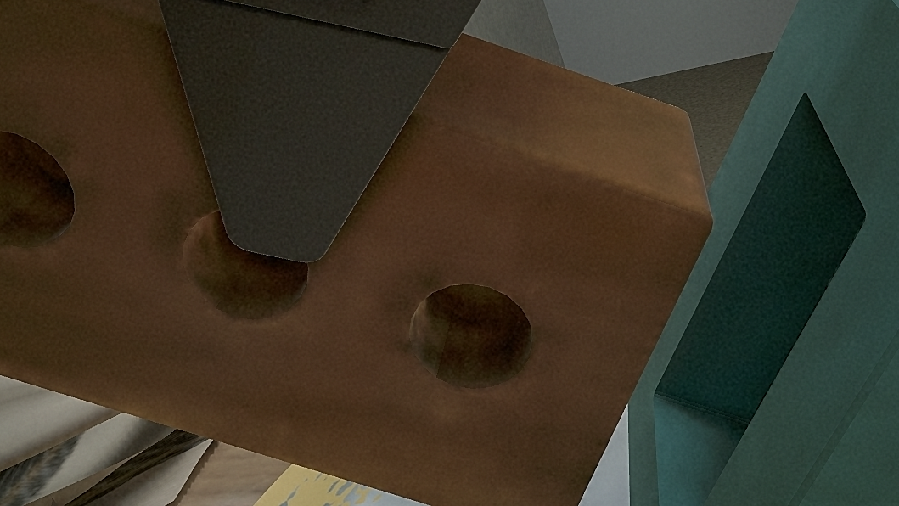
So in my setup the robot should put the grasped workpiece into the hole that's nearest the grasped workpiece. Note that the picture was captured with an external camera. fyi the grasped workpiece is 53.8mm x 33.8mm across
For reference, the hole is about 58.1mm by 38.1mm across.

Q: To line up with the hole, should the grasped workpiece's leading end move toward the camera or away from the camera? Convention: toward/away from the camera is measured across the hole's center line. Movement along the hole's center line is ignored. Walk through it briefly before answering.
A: Leading end at (628, 323), hole at (736, 325)
Gap along the axis ≈ 13.7 mm
Pushed straight in, it lands at (720, 353)
Its miss has a component of 7.0 px away from the camera
Scale that way ≈ 2.27 px/mm
Offset = 7.0 / 2.27 = 3.1 mm
Final answer: Toward
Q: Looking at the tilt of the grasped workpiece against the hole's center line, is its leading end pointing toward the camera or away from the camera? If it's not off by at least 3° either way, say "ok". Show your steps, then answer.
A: Leading end at (628, 323)
50 mm back along its center line: (281, 211)
If it were straight, that would be at (281, 212)
The difference has a component of 0.5 px toward the camera
At about 1.2 px/mm, that's 0.5 / 1.2 = 0.4 mm
Its back end leans asin(0.4 / 50) = 0° that way
Final answer: ok
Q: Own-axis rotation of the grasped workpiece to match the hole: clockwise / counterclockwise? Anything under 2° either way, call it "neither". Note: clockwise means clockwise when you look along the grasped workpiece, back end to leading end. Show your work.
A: Across its leading end, its midline runs from (564, 463) to (705, 158)
Matched to the hole, that would run from (564, 460) to (705, 160)
So it's rolled about 1° counterclockwise
Final answer: neither
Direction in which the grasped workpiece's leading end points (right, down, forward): [0.95, 0.32, 0.08]
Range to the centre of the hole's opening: 13.7 cm
